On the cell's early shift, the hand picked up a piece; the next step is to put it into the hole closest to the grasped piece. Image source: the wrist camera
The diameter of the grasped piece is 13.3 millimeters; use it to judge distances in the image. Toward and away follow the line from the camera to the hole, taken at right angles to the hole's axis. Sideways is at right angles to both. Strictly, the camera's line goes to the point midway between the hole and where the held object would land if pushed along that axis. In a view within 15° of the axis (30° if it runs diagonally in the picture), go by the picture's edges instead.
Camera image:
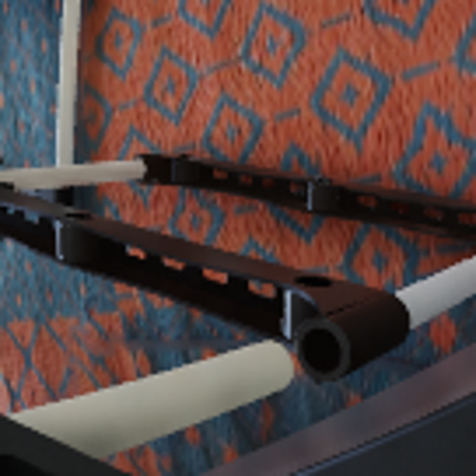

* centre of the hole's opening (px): (321, 350)
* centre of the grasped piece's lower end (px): (272, 365)
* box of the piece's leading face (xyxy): [251, 340, 293, 390]
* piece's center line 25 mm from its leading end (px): (207, 388)
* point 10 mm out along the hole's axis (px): (300, 359)
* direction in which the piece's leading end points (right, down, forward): [0.63, 0.03, 0.78]
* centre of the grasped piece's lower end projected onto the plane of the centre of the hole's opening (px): (321, 344)
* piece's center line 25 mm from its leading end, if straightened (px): (205, 393)
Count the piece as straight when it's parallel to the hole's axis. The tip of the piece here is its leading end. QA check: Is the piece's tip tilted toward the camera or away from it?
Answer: The tip is tilted 3° away from the camera.
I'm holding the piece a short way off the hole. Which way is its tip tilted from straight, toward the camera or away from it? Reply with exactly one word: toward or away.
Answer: away
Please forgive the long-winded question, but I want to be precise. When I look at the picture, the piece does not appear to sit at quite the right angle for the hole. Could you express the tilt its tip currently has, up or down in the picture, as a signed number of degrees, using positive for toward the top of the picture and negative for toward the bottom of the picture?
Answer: -2°
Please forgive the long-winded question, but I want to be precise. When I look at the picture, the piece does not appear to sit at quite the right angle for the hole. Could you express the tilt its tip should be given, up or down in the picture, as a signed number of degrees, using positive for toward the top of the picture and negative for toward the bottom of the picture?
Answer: +2°
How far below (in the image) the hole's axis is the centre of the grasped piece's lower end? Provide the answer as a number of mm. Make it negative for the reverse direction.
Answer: -1.6
